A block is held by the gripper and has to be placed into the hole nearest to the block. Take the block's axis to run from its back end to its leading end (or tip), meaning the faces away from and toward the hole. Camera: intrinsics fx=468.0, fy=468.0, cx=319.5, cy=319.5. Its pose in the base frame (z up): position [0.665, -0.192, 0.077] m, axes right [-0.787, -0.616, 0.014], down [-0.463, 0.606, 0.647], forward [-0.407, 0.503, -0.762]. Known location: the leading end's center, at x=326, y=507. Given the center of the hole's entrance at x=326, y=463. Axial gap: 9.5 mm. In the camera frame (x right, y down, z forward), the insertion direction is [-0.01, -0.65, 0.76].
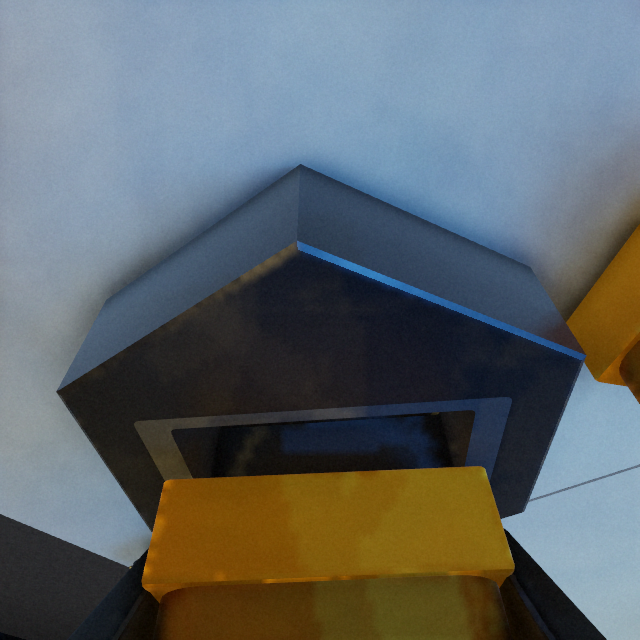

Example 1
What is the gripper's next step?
Tilt the block's back end 3° toward the viewer, pivoting on its leading end. Twist it 3° anticlockwise, as seen from its back end. Move the block 0.23 cm toward the viewer. Then guide it straight in.

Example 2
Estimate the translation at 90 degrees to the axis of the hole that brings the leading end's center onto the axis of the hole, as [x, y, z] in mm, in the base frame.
[1.2, -2.0, 0.0]

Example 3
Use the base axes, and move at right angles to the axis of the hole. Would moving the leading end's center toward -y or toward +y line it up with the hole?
-y

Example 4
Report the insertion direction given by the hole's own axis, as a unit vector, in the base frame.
[0.00, 0.00, -1.00]

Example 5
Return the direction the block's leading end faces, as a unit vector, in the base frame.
[0.04, -0.04, -1.00]

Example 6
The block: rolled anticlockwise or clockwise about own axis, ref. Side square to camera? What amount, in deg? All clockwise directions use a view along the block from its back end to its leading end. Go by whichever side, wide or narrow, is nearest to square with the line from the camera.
Anticlockwise, 1°
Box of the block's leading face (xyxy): [162, 464, 485, 542]
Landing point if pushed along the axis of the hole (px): x=325, y=468
